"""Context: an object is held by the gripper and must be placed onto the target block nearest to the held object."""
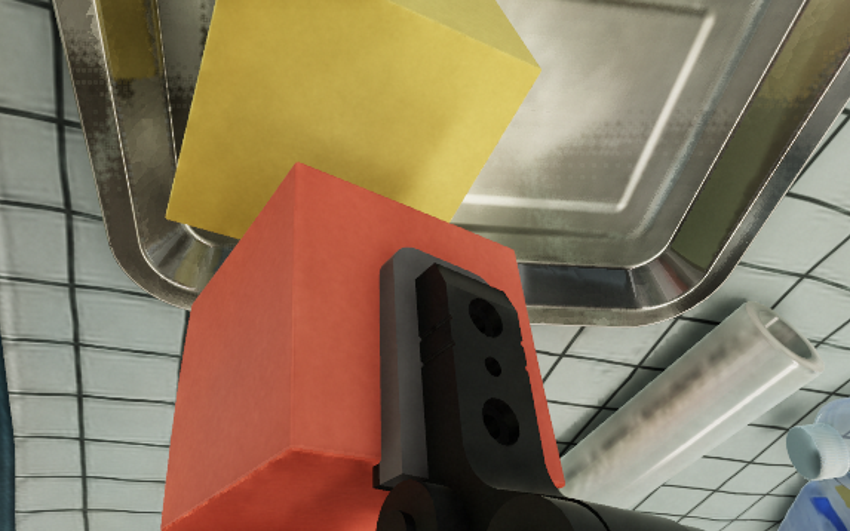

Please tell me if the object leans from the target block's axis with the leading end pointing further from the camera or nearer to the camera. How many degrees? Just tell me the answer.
14 deg nearer

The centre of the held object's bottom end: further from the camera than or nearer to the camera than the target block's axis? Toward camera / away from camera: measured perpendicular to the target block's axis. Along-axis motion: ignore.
further

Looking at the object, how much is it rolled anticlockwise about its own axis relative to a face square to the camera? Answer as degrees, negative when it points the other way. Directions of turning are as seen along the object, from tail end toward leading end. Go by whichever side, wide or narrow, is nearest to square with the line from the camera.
-32

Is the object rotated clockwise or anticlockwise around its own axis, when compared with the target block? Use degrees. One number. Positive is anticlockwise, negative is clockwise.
-9

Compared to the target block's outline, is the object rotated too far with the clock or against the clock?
with
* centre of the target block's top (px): (342,149)
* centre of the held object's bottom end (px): (347,277)
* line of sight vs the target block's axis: 29 deg
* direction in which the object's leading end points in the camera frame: [-0.07, -0.84, 0.54]
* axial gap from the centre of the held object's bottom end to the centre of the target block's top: 31.9 mm
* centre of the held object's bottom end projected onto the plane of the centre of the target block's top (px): (343,193)
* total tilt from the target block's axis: 14 deg
